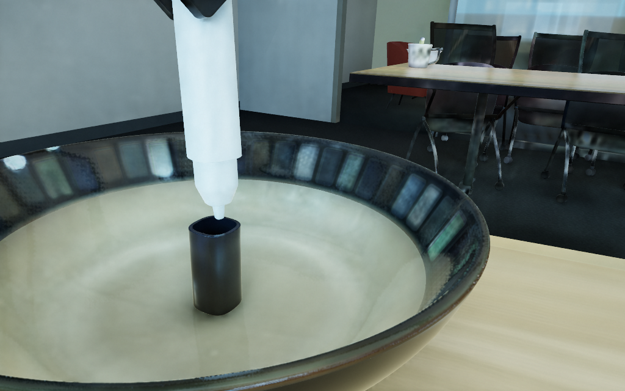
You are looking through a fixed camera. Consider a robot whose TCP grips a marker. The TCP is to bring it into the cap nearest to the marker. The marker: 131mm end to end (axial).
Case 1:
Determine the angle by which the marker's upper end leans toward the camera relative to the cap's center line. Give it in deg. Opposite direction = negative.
-1
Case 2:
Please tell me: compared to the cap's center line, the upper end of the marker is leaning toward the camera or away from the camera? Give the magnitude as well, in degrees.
away, 1°
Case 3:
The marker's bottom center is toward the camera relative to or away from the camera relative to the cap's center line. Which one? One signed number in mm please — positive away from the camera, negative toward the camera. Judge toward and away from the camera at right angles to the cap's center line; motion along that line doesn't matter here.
+1
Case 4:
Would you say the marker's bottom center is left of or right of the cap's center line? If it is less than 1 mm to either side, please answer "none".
right
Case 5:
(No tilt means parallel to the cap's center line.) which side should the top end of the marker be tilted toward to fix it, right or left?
right
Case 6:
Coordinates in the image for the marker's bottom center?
(219, 219)
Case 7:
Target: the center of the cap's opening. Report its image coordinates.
(214, 225)
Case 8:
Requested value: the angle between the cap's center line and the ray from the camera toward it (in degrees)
66°
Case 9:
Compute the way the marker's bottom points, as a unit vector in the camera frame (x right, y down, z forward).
[0.00, 0.94, 0.33]
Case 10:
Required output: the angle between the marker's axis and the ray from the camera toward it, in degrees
68°
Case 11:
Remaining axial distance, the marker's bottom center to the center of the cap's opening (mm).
2 mm
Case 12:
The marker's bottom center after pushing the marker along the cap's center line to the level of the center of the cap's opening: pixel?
(219, 224)
